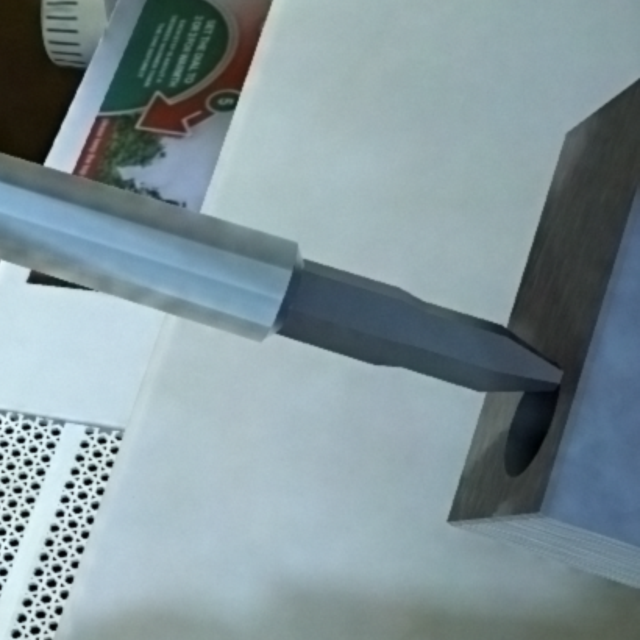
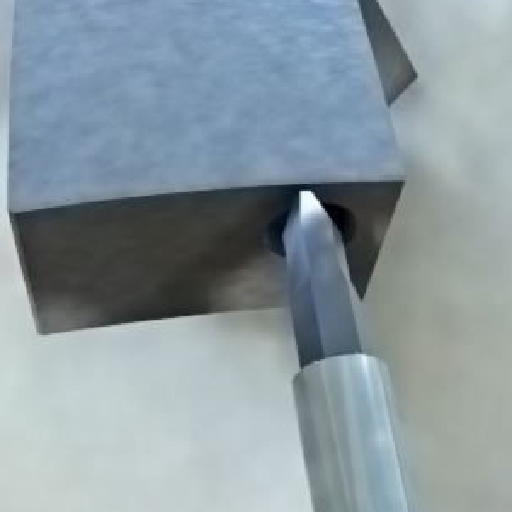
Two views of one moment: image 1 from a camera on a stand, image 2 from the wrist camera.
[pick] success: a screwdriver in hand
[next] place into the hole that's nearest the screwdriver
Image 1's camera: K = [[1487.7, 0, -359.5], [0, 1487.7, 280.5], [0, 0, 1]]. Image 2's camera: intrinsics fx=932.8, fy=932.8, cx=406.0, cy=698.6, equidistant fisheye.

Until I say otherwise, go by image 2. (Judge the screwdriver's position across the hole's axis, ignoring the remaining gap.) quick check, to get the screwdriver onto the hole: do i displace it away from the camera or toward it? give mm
away from the camera, 8 mm

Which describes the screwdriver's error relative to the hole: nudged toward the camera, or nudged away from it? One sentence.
It's nudged toward the camera.
